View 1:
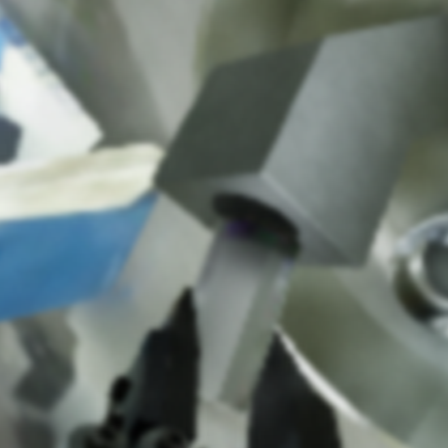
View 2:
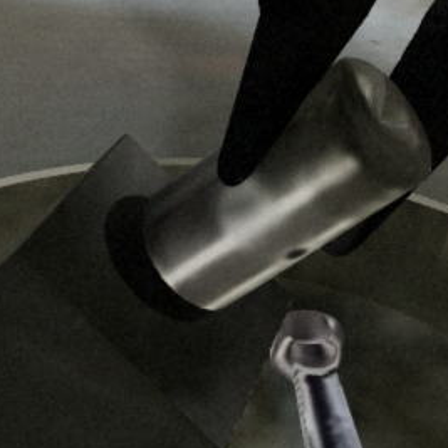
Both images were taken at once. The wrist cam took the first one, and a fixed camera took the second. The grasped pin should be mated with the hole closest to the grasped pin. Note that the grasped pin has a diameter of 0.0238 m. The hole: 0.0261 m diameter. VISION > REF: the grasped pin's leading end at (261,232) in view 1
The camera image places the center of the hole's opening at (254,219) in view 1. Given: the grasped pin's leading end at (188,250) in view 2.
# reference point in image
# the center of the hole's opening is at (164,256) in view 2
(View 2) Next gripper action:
Swing the grasped pin's back end 6 degrees toward the top of the picture, pivoting on its leading end. Move the grasped pin 2 mm toward the top of the picture and 3 mm nearer to the camera. Then push it straight in.
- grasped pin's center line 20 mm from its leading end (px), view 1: (236,300)
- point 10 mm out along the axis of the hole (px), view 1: (240,250)
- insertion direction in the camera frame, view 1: [0.38, -0.82, 0.42]
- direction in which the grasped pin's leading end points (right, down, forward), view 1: [0.33, -0.87, 0.36]
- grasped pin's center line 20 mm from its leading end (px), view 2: (268,196)
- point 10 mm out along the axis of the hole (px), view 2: (199,225)
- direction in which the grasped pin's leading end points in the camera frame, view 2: [-0.73, 0.54, 0.41]
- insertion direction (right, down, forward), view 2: [-0.67, 0.62, 0.42]
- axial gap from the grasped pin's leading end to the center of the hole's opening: 3 mm
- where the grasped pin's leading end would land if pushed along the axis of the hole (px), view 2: (178,259)
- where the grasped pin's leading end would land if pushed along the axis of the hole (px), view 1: (265,223)
